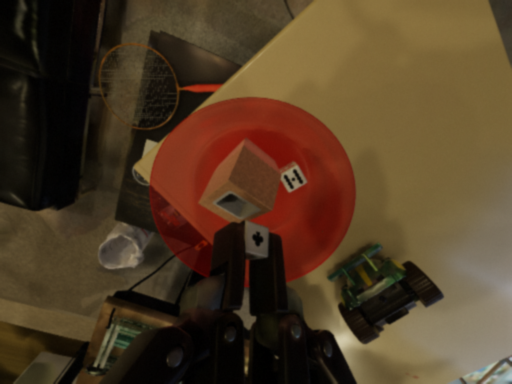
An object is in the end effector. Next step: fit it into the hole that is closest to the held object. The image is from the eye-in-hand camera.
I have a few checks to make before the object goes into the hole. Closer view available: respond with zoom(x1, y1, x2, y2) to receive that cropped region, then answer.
zoom(140, 160, 290, 310)
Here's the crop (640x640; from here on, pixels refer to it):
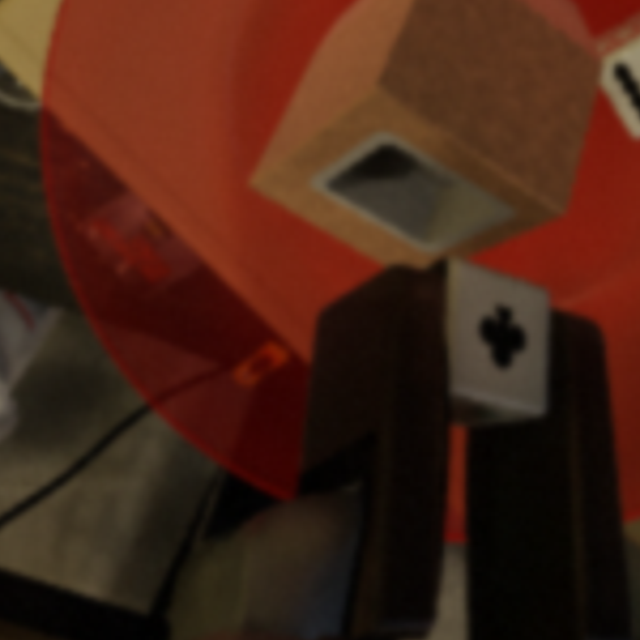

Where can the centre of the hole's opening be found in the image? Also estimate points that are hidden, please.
(409, 197)

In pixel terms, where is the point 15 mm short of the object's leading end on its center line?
(451, 403)

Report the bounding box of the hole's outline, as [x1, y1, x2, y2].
[322, 138, 501, 248]

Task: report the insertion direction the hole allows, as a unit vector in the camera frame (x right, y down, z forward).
[0.25, -0.77, 0.58]

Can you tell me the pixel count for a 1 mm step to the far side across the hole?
3.9

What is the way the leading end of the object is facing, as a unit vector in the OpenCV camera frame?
[0.07, -0.89, 0.45]

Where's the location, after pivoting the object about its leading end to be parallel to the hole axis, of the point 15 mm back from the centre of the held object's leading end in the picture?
(427, 393)

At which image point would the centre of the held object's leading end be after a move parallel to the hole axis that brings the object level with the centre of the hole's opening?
(479, 231)

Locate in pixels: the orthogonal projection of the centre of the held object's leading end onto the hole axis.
(390, 248)

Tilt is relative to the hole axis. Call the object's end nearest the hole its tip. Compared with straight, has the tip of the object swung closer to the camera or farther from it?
closer

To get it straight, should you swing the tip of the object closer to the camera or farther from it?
farther

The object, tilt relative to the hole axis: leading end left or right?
Left

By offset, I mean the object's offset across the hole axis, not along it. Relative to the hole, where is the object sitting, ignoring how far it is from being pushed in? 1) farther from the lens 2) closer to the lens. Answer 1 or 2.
1

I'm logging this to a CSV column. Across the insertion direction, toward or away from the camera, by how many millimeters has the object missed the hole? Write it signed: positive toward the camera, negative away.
-2.3

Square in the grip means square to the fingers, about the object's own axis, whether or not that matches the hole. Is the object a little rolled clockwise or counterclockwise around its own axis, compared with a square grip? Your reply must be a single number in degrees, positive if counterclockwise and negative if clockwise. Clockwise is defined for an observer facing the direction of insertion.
-7

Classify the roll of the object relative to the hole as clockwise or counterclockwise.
Clockwise

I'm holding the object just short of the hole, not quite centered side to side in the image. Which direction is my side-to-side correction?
Leftward.

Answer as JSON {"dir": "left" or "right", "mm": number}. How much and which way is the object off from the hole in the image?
{"dir": "right", "mm": 10.0}
